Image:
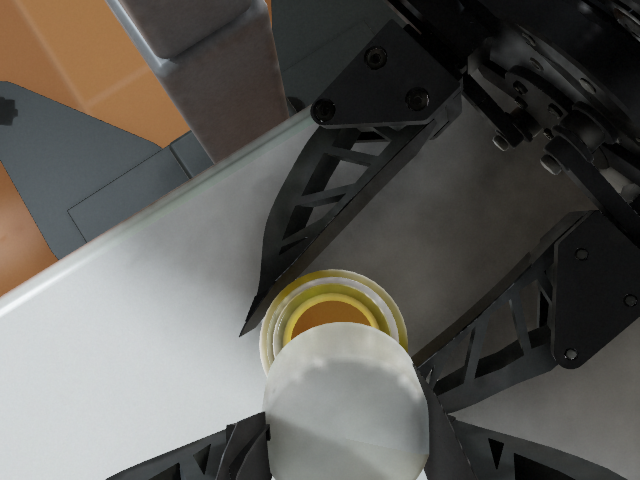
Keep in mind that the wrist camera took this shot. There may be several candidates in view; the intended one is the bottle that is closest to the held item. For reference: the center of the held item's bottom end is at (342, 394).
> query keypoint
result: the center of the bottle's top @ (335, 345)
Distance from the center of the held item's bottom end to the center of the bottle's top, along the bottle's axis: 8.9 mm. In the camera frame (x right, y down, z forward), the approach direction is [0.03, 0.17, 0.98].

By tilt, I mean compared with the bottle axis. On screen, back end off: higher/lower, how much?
Lower, 22°
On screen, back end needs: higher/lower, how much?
Higher, 22°
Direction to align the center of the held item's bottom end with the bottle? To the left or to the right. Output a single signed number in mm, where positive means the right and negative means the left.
-1.5
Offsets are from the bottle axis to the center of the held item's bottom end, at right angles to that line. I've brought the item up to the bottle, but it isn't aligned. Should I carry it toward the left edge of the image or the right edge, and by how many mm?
The left edge, 1.5 mm
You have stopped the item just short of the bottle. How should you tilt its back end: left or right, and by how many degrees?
Left, 2°
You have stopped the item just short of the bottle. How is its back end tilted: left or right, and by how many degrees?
Right, 2°
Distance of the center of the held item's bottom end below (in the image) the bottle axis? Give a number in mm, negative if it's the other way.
9.8
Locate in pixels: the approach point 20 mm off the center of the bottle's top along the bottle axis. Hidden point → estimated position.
(334, 345)
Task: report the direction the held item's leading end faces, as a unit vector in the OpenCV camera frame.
[-0.01, -0.21, 0.98]
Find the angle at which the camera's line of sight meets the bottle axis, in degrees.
0
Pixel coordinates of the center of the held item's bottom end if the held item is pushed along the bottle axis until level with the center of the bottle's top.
(342, 391)
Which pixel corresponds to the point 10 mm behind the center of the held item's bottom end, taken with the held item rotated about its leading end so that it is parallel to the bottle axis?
(342, 399)
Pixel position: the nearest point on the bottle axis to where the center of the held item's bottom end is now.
(335, 345)
